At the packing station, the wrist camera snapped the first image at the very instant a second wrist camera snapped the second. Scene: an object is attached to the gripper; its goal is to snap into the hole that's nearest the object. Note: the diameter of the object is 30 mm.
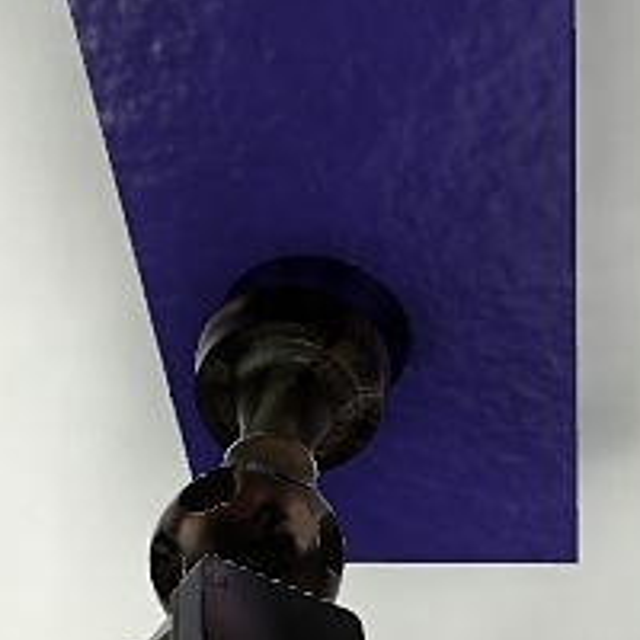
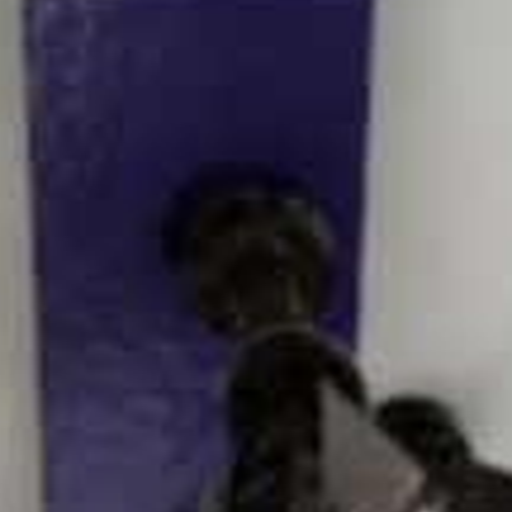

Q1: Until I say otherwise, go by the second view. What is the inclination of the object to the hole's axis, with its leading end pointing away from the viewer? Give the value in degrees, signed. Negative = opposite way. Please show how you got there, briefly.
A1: Leading end at (252, 252)
30 mm back along its center line: (274, 343)
If it were straight, that would be at (281, 332)
The difference has a component of 8.9 px away from the viewer
At about 5.02 px/mm, that's 8.9 / 5.02 = 1.8 mm
Its back end leans asin(1.8 / 30) = 3° that way, so its leading end points toward the viewer
Answer: -3
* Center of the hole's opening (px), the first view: (313, 337)
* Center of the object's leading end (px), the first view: (294, 365)
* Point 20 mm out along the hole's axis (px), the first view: (296, 419)
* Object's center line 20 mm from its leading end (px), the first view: (278, 444)
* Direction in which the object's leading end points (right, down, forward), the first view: [0.09, -0.62, 0.78]
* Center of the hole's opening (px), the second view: (237, 231)
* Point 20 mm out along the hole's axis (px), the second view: (253, 279)
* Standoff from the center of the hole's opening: 8.1 mm
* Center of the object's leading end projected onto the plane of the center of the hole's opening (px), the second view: (245, 234)
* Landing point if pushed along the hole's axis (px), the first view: (301, 334)
